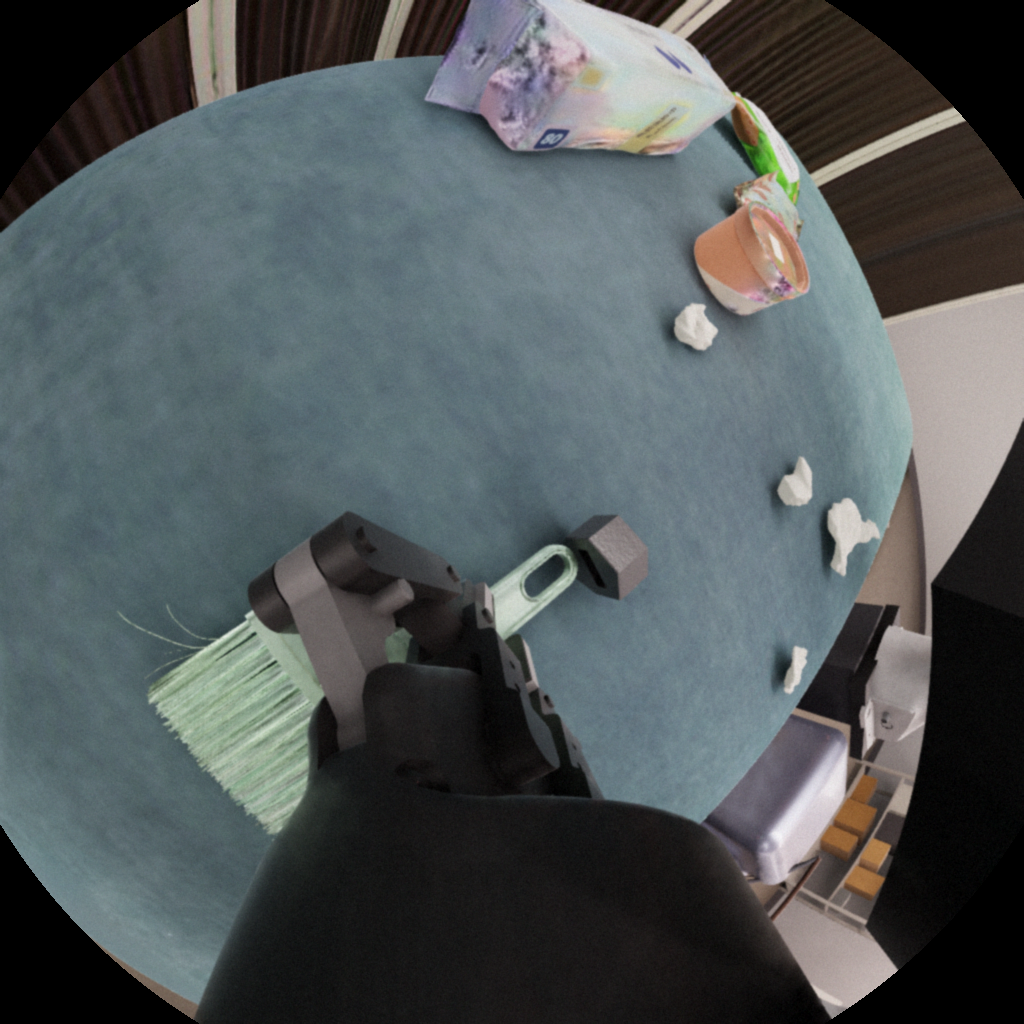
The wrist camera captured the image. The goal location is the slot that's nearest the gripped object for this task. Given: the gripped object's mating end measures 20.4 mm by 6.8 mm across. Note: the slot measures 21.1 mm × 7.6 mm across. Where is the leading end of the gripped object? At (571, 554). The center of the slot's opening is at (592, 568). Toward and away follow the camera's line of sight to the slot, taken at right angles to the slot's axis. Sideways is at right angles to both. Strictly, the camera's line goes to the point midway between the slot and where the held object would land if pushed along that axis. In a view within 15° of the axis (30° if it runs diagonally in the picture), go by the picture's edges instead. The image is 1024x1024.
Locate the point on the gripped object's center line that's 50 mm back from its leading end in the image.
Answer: (486, 621)
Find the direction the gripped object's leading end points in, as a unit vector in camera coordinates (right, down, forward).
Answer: [0.76, -0.54, 0.36]
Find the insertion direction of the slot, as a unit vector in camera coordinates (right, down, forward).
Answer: [0.78, -0.53, 0.34]
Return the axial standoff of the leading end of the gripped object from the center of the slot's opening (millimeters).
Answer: 1.6 mm
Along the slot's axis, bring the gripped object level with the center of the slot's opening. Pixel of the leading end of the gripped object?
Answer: (574, 552)
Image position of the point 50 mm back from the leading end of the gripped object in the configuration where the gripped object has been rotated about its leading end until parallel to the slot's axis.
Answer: (484, 619)
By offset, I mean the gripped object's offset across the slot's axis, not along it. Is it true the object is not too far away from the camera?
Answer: No
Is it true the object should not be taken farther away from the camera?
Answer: Yes
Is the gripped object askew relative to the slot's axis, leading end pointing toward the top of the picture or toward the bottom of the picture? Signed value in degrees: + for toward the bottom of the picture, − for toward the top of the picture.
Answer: -1
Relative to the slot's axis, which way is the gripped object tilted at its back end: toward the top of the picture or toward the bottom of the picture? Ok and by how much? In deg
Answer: down, 1 deg
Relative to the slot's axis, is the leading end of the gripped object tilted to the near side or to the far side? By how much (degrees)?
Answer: far side, 1 deg
